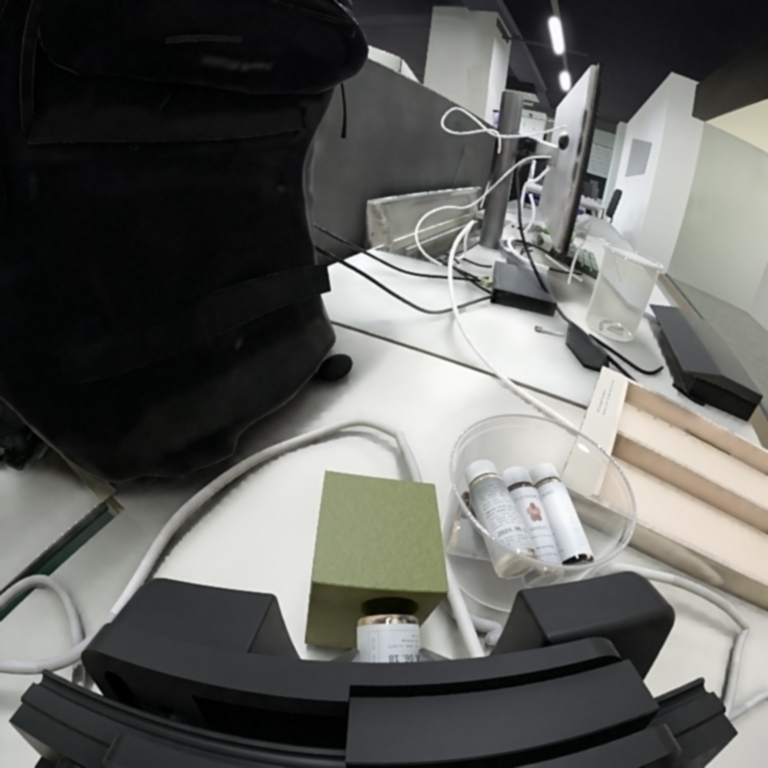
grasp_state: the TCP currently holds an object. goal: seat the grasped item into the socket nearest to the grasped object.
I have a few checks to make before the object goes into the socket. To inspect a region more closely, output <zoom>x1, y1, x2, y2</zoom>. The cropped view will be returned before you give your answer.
<zoom>330, 560, 460, 690</zoom>
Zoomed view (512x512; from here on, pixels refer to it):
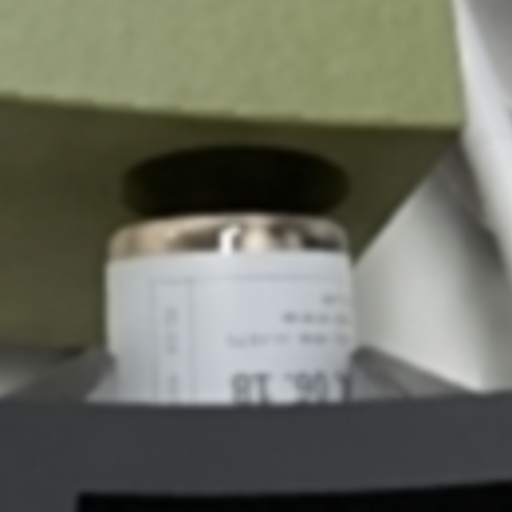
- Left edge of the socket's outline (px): [114, 192]
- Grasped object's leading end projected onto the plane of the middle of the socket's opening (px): [225, 178]
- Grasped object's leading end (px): [226, 229]

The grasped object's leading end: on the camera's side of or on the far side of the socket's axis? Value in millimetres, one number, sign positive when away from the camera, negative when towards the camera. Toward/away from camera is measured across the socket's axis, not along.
-4
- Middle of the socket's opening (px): [233, 191]
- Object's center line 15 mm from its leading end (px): [232, 370]

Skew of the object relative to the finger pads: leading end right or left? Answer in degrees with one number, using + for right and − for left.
-1

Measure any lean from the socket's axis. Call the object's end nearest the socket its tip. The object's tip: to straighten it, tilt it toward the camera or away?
Away, by 13°.

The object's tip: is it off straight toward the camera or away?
Toward, by 13°.

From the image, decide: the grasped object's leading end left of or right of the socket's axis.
Left
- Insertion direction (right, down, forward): [-0.01, -0.57, 0.82]
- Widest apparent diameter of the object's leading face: 233 px
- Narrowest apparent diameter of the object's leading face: 30 px
